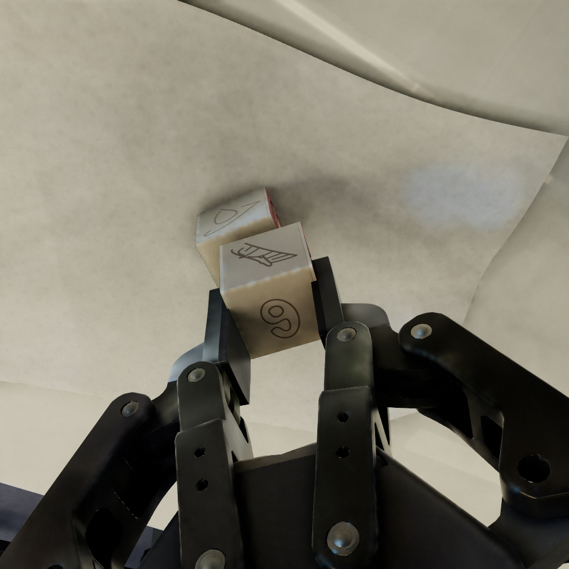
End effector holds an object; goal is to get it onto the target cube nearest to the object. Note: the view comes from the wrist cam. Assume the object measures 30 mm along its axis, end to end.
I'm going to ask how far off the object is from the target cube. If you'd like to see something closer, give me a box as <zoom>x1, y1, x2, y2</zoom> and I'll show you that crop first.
<zoom>130, 120, 380, 370</zoom>
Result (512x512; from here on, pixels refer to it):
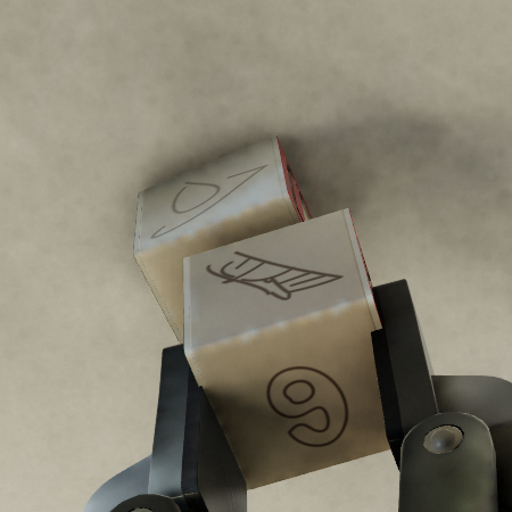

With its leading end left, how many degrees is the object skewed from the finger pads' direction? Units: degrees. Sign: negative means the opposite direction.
3

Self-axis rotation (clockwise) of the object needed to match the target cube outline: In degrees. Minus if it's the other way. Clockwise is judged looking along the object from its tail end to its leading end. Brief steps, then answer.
Across its leading end, its midline runs from (210, 325) to (370, 277)
Matched to the target cube, that would run from (213, 330) to (368, 271)
So it's rolled about 5° clockwise
Answer: -5

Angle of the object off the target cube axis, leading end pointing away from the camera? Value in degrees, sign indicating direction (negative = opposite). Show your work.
If it were straight, the object would be seen about 28° from end-on
It's seen about 32° from end-on
Its tail end leans 32 - 28 = 4° away from the camera, so its leading end points toward the camera
Answer: -4

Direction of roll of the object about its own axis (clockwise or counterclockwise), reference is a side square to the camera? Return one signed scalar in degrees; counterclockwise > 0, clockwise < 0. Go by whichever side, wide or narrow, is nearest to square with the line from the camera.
9
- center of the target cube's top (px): (243, 292)
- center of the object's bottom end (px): (290, 301)
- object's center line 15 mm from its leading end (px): (297, 348)
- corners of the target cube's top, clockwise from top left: (132, 254), (288, 191), (347, 328), (201, 385)
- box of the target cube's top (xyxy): [132, 191, 347, 385]
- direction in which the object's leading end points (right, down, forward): [-0.10, -0.54, 0.83]
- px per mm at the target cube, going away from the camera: 4.9
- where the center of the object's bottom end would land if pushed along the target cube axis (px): (287, 287)
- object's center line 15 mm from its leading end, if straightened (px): (296, 343)
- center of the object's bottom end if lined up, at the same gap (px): (244, 306)
